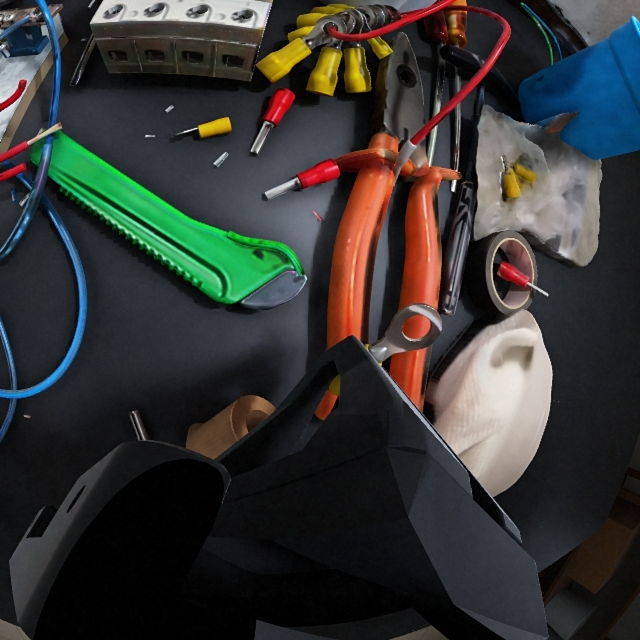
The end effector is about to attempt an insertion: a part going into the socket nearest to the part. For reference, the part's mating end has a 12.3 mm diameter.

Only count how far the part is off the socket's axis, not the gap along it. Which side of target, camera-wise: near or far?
Far.

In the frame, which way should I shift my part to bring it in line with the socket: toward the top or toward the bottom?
bottom

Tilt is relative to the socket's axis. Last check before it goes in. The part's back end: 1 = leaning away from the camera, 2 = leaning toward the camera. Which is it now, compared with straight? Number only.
1

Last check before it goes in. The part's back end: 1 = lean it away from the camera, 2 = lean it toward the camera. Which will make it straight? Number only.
2

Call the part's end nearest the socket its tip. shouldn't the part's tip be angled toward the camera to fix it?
no
